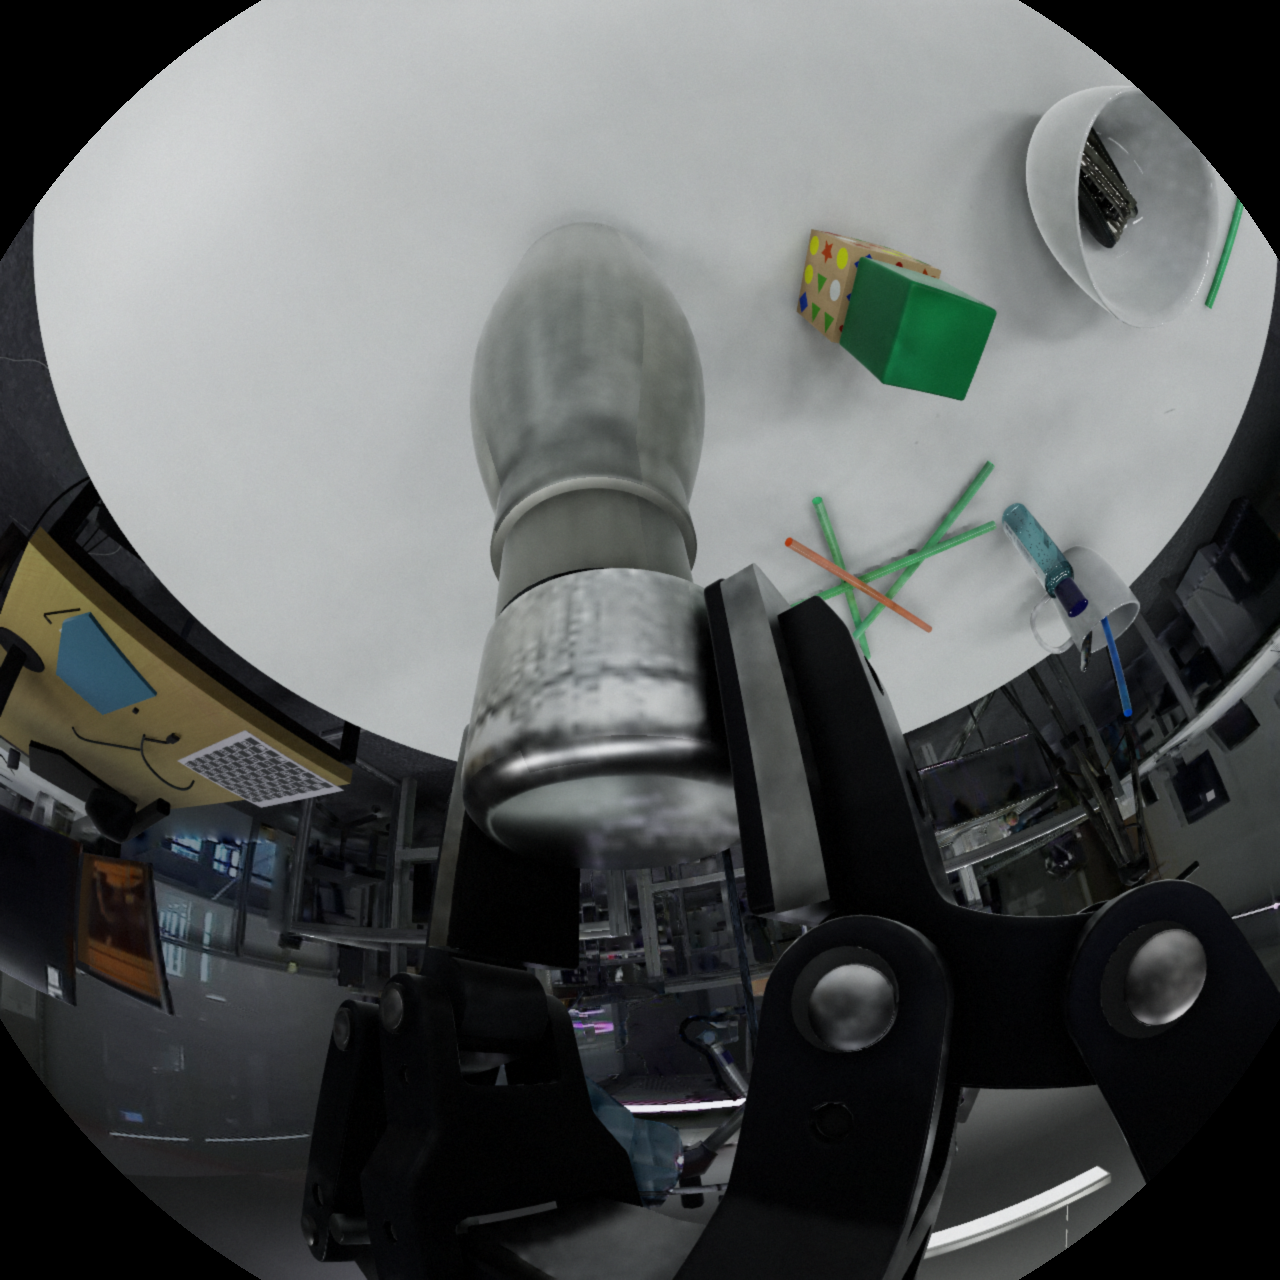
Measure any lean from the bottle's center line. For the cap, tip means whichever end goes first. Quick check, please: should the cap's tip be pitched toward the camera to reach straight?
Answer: Yes
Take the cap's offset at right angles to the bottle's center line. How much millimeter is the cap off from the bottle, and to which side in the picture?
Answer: 3 mm to the right
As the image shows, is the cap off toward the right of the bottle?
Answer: Yes
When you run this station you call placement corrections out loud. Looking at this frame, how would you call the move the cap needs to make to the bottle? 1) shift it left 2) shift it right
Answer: 1
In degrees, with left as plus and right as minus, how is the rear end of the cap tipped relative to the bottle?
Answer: +3°
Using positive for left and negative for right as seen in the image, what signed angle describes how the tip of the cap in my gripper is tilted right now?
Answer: -3°
